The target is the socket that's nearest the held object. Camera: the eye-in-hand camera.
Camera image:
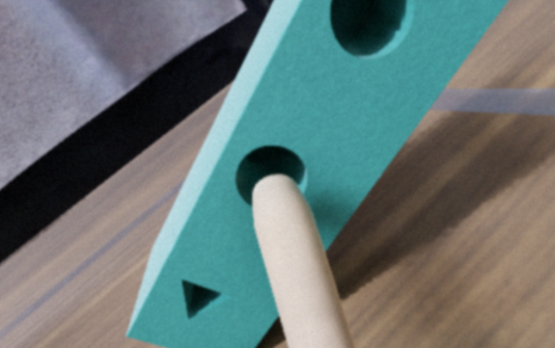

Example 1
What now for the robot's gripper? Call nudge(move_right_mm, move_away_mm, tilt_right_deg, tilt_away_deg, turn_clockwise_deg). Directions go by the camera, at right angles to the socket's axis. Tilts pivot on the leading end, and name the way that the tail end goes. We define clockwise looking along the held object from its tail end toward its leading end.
nudge(-0.2, -0.1, -5, -13, 0)
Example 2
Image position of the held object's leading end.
(274, 188)
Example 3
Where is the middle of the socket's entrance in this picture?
(271, 180)
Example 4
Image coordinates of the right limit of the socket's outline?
(307, 174)
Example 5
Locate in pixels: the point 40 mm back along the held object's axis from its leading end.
(305, 291)
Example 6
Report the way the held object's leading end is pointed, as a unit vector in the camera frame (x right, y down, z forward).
[-0.25, -0.72, 0.64]
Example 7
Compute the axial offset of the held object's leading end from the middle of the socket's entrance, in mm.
6.0 mm
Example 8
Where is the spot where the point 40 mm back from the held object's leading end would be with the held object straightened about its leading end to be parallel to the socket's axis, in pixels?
(286, 266)
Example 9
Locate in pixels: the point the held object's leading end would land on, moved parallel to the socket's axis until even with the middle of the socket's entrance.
(272, 180)
